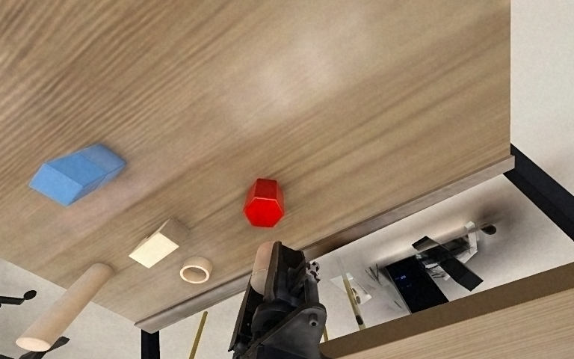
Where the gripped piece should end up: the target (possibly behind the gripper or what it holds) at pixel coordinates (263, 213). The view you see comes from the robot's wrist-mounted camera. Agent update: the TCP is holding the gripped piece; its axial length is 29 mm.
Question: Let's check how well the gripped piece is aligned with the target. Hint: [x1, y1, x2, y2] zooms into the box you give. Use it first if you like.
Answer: [240, 170, 360, 290]
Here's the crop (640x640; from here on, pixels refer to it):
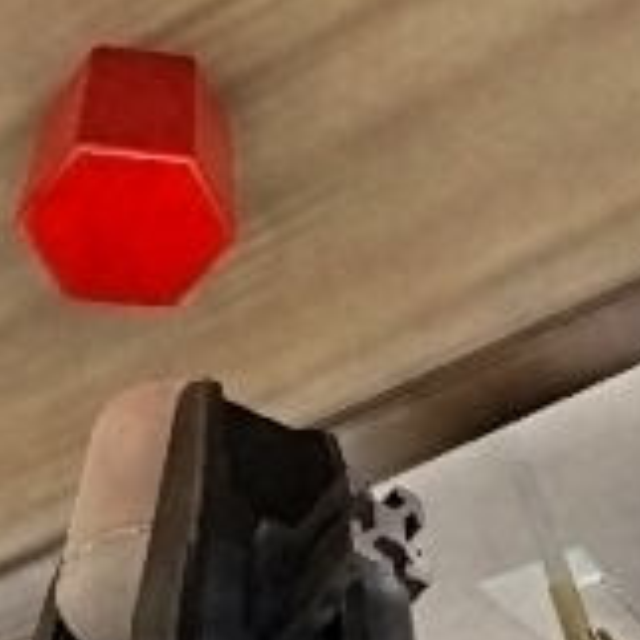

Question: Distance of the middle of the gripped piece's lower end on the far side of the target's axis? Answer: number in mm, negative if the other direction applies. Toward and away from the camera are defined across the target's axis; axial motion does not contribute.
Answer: 14.8

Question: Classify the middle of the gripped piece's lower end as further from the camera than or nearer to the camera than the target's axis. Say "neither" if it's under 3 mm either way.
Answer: further

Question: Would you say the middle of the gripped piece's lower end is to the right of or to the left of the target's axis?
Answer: right

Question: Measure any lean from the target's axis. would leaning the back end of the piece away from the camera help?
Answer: yes

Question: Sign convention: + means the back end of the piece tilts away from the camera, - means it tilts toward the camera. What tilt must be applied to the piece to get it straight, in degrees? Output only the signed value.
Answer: +4
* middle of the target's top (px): (127, 233)
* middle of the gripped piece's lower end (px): (178, 444)
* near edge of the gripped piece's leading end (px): (184, 377)
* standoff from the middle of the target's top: 36.2 mm
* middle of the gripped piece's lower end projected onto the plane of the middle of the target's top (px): (182, 295)
